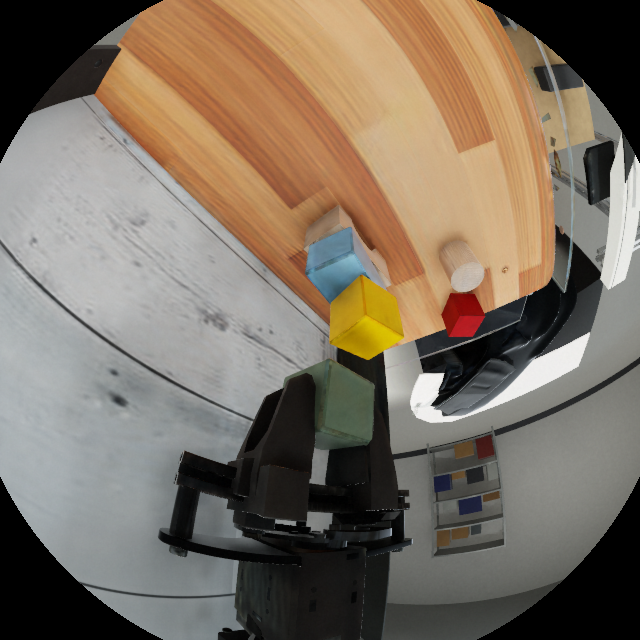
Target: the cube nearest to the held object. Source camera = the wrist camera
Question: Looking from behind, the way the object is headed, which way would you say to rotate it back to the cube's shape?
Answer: Counterclockwise.
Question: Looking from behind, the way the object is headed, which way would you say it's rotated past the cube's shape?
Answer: Clockwise.
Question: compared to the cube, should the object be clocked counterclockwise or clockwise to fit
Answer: counterclockwise
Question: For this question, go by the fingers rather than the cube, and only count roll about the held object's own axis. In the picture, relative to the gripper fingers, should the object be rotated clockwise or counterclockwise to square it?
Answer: It should be rotated counterclockwise.
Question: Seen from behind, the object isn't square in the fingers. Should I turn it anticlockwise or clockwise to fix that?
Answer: anticlockwise
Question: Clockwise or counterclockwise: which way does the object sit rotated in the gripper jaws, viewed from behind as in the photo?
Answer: Clockwise
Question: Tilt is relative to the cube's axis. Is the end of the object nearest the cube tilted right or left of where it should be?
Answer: right
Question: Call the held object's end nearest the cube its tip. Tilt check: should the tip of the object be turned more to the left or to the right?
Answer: left
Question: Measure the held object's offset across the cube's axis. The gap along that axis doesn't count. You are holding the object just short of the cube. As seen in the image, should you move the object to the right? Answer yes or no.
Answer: Yes
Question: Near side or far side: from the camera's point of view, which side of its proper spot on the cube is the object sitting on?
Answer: Near side
